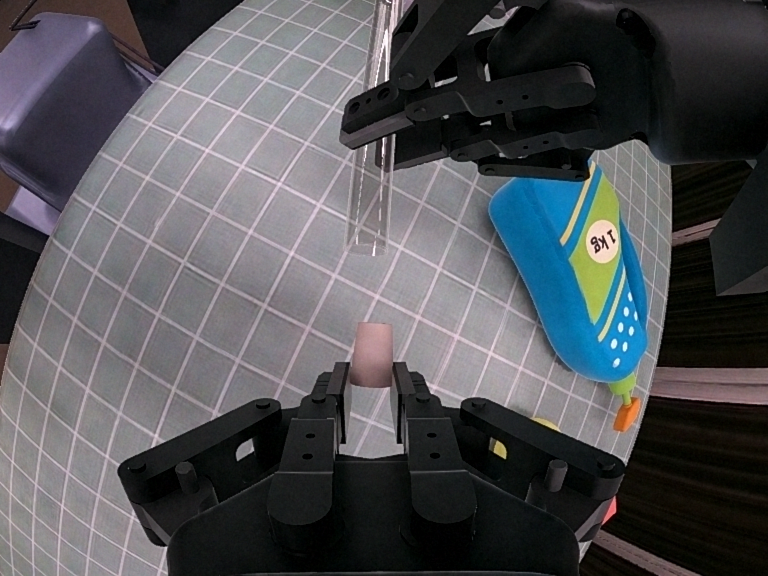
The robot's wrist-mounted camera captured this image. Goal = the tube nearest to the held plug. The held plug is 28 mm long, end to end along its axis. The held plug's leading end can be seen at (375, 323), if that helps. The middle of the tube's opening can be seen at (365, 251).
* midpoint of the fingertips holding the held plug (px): (370, 387)
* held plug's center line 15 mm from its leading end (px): (373, 356)
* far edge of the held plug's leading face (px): (374, 323)
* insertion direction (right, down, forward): [0.06, -0.99, 0.16]
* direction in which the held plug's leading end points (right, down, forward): [0.06, -0.99, 0.12]
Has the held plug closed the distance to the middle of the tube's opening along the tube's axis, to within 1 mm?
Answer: no
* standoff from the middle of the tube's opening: 29.2 mm
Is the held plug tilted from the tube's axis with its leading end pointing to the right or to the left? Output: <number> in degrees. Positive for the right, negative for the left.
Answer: 0
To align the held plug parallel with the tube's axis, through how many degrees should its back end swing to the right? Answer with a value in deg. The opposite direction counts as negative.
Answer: 0
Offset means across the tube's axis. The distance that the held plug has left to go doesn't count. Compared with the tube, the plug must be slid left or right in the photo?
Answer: Left
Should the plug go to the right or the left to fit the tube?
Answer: It should go to the left.
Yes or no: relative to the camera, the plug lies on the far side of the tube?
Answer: Yes
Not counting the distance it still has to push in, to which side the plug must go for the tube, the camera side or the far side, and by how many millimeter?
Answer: To the camera side, 11.4 mm.
